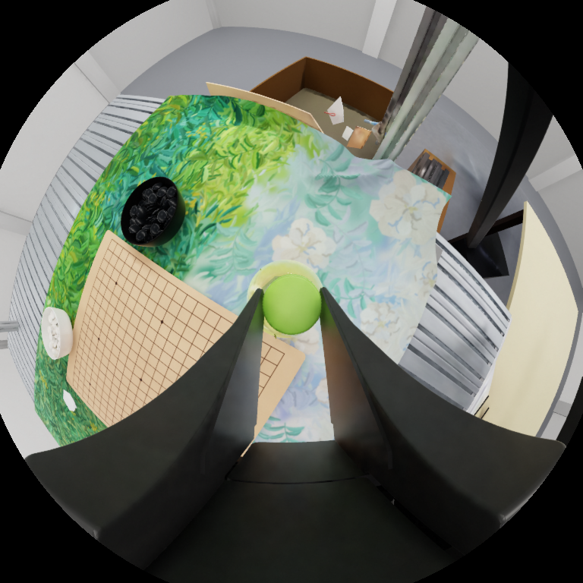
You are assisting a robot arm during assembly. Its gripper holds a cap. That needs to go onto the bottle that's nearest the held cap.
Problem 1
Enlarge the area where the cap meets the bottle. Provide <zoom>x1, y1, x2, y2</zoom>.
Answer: <zoom>240, 250, 340, 350</zoom>
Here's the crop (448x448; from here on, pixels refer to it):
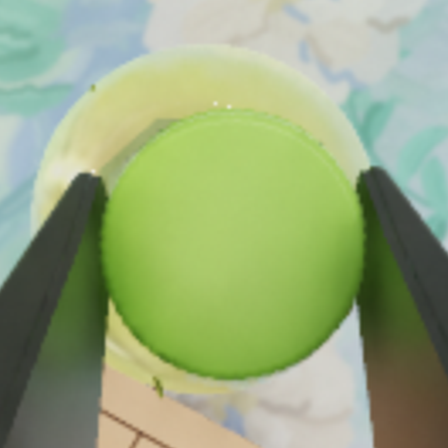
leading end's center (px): (232, 237)
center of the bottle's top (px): (191, 213)
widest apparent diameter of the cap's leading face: 257 px
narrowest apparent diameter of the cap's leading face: 252 px
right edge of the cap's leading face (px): (361, 237)
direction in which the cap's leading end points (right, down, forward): [-0.01, -0.02, 1.00]
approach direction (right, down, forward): [0.00, 0.05, 1.00]
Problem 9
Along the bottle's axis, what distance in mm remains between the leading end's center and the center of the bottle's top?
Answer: Unclear from nearly end-on: roughly 0 to 9 mm. A look from the side would settle it.
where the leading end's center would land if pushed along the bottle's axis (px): (232, 237)
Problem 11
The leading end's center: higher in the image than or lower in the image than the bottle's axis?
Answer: lower
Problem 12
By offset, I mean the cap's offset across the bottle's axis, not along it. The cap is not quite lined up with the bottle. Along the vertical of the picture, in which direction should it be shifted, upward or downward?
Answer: Upward
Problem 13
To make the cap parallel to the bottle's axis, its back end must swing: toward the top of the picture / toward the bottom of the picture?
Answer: up
